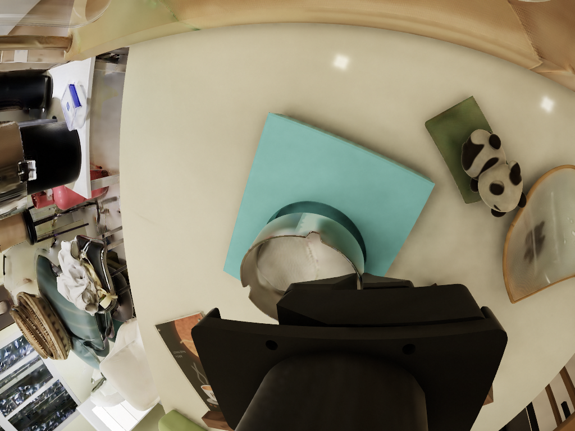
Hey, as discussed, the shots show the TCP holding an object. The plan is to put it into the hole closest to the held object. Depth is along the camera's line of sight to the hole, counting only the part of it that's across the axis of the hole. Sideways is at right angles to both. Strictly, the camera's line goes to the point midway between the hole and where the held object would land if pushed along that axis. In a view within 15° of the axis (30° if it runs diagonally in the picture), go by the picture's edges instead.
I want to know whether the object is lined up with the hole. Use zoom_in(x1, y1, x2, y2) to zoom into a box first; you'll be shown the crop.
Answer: zoom_in(220, 150, 410, 340)
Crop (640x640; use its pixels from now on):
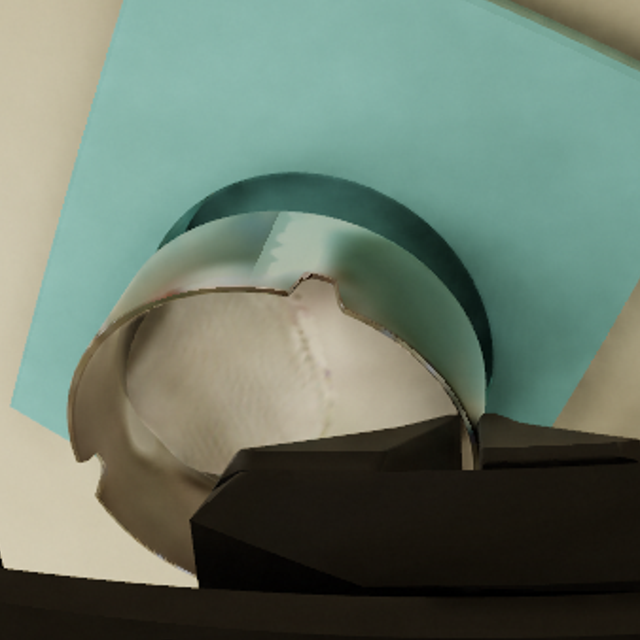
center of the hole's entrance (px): (307,352)
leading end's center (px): (295,375)
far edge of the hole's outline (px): (226,471)
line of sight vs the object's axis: 38.2°
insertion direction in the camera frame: [0.36, -0.29, 0.89]
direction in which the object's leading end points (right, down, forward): [0.25, -0.45, 0.86]
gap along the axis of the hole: 10 mm
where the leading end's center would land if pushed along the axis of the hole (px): (309,355)
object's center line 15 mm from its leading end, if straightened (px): (274,407)
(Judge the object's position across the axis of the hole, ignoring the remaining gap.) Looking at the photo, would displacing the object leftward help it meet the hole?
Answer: Yes
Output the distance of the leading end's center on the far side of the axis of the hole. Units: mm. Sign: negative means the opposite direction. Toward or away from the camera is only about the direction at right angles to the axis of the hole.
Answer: 0
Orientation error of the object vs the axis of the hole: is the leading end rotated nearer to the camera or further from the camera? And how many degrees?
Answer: 5.3° nearer
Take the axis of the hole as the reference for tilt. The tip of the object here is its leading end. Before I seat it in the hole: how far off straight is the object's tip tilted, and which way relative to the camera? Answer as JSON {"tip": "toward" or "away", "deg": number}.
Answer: {"tip": "toward", "deg": 5.3}
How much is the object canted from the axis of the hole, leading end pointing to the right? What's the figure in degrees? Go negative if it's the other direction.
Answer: -9.9
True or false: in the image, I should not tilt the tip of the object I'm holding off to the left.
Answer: True
